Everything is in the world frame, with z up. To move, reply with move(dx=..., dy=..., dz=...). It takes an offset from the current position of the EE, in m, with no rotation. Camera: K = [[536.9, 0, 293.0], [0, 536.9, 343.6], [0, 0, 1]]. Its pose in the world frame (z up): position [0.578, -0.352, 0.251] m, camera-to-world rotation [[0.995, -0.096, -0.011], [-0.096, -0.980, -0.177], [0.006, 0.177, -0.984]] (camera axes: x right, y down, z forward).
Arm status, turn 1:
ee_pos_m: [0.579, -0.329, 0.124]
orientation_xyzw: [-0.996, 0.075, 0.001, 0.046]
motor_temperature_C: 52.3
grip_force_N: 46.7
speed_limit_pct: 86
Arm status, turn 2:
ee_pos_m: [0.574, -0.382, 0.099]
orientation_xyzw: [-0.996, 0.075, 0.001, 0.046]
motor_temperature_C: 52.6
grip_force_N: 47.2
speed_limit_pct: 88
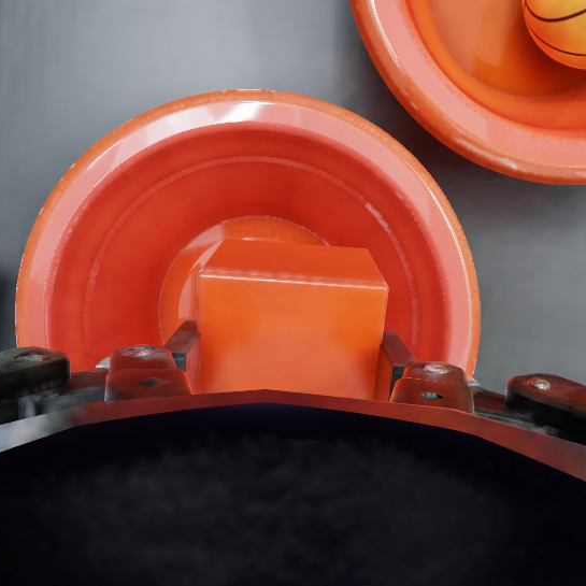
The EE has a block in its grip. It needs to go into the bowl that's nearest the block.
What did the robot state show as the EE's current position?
[0.574, -0.382, 0.099]

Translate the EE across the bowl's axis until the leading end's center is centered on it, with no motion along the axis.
move(dx=-0.017, dy=-0.010, dz=0.000)

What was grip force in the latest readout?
47.2 N
